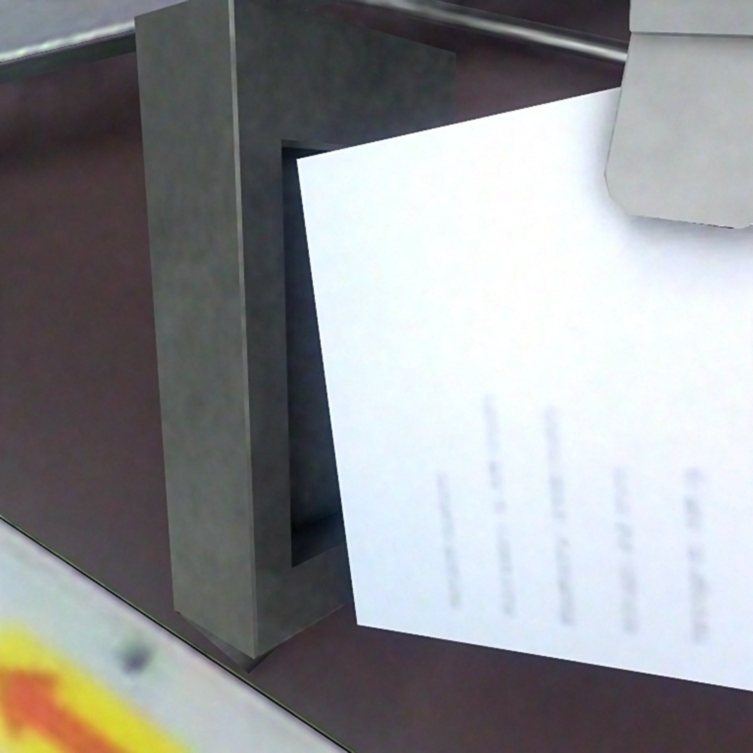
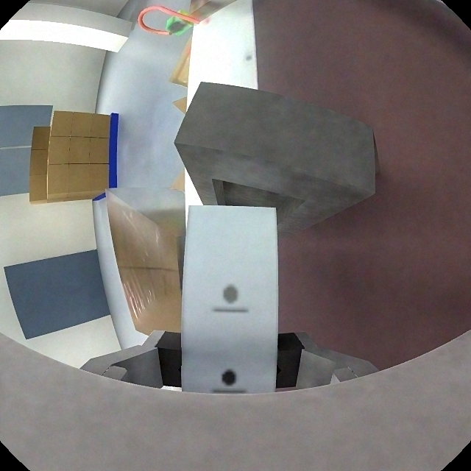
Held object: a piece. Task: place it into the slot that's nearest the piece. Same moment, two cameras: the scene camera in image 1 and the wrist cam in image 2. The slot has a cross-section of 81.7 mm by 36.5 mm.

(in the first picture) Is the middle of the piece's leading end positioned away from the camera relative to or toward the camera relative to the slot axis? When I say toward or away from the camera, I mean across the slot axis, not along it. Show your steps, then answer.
The first picture: leading end at (377, 383), slot at (352, 354)
The second picture: leading end at (230, 234), slot at (250, 213)
Let g be the gap along the axis, d the offset away from the first picture's camera, and s the offset downward in the first picture
s ≈ 4.7 mm
In the first picture it looks 5.5 mm out along the axis: 0.75 g + 0.66 d - 0.01 s = 5.5
In the second picture it looks -8.0 mm across the axis (right is positive): 0.95 d - 0.32 s = -8.0
Solving: g = 13.4 mm, d = -6.8 mm
Final answer: toward
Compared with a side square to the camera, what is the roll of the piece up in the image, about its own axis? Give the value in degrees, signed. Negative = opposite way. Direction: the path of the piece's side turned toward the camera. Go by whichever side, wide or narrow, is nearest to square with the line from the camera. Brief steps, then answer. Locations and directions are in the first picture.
Across its leading end, its midline runs from (351, 166) to (401, 582)
Square to the camera, that would run from (371, 172) to (383, 596)
So it's rolled about 10° down in the image
Final answer: -10
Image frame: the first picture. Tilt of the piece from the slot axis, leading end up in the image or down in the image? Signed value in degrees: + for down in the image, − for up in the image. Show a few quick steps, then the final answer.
Leading end at (377, 383)
50 mm back along its center line: (664, 375)
If it were straight, that would be at (645, 440)
The difference has a component of 68.3 px up in the image
At about 6.82 px/mm, that's 68.3 / 6.82 = 10.0 mm
Its tail end leans asin(10.0 / 50) = 12° that way, so its leading end points down in the image
Final answer: 12
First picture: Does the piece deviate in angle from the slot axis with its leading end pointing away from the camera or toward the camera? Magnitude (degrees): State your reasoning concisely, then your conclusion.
If it were straight, the piece would be seen about 51° from end-on
It's seen about 60° from end-on
Its tail end leans 60 - 51 = 9° away from the camera, so its leading end points toward the camera
Final answer: 9° toward
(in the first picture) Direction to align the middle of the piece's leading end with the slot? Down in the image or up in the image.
up
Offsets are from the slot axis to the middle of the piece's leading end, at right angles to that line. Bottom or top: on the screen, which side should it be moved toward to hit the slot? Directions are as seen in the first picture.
top
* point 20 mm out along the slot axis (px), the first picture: (431, 368)
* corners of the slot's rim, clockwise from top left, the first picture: (281, 139), (410, 151), (405, 511), (291, 568)
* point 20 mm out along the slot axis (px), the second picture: (242, 249)
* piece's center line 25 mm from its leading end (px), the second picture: (229, 280)
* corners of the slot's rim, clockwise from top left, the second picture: (211, 178), (305, 200), (269, 231), (221, 220)
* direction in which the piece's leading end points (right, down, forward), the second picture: [0.02, -0.96, 0.28]
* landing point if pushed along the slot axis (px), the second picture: (236, 211)
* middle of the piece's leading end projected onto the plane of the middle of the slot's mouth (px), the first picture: (326, 372)
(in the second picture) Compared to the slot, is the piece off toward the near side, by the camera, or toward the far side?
Toward the far side, 2.5 mm.
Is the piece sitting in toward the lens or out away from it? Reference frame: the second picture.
out
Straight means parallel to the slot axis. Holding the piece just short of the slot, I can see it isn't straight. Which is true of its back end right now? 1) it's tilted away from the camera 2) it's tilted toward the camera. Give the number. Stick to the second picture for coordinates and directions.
2
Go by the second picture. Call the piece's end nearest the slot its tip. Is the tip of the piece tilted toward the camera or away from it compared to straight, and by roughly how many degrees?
Away from the camera, 9°
